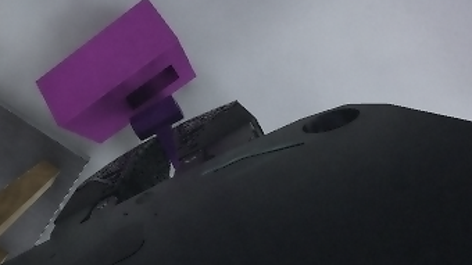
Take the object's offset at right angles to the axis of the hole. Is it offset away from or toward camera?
Away
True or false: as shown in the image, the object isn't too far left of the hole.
False
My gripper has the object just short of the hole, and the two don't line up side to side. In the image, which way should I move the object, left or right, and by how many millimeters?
Right, 4.8 mm
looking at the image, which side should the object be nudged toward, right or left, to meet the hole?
right
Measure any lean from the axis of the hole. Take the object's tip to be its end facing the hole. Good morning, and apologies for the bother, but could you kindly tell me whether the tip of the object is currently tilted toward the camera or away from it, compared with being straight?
Toward
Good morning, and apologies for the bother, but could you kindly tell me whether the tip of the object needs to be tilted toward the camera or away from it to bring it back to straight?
Away
